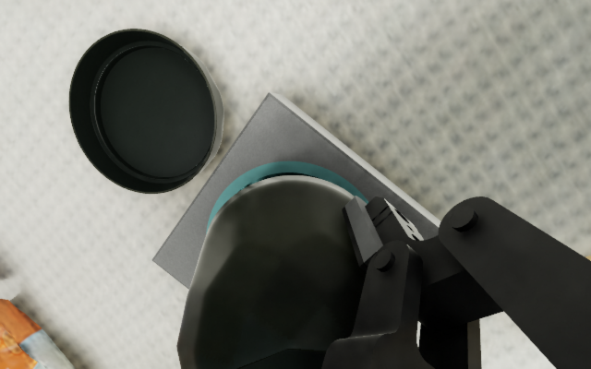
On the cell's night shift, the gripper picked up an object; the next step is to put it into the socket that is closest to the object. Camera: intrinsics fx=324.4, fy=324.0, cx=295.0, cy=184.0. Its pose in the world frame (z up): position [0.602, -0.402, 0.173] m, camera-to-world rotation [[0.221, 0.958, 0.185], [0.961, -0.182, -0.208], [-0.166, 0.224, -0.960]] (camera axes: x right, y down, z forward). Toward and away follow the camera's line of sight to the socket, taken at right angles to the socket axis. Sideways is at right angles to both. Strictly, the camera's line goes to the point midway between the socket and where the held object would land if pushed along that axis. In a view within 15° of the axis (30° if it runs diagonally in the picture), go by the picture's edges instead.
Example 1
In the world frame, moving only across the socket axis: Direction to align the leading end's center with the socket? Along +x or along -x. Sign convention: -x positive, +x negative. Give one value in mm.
-3.9

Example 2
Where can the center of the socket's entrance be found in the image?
(292, 251)

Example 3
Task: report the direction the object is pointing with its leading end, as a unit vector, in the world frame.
[-0.23, -0.16, -0.96]

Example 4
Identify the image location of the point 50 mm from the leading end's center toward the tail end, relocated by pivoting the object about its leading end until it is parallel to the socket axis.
(263, 331)

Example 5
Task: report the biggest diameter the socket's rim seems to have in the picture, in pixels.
162 px

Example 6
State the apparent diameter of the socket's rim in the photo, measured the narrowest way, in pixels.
146 px

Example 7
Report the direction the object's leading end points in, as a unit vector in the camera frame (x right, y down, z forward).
[-0.04, -0.41, 0.91]

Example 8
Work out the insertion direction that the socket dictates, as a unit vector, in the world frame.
[0.00, 0.00, -1.00]

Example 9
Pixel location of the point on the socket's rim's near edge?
(321, 178)

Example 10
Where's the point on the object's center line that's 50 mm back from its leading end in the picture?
(298, 358)

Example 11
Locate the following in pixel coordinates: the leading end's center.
(292, 256)

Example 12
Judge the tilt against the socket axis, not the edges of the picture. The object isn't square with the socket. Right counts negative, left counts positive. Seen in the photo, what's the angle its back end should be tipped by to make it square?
14.9°

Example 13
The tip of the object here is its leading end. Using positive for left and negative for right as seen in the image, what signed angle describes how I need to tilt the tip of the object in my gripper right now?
-14.9°

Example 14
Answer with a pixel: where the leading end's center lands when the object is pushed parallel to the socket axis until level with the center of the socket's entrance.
(298, 243)

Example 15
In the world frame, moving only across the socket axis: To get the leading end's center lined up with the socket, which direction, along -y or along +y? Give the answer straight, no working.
-y

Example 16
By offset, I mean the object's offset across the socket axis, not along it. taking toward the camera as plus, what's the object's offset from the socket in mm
+5.3 mm

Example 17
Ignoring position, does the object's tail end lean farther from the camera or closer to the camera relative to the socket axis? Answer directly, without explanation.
Farther

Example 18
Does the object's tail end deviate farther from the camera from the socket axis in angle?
Yes
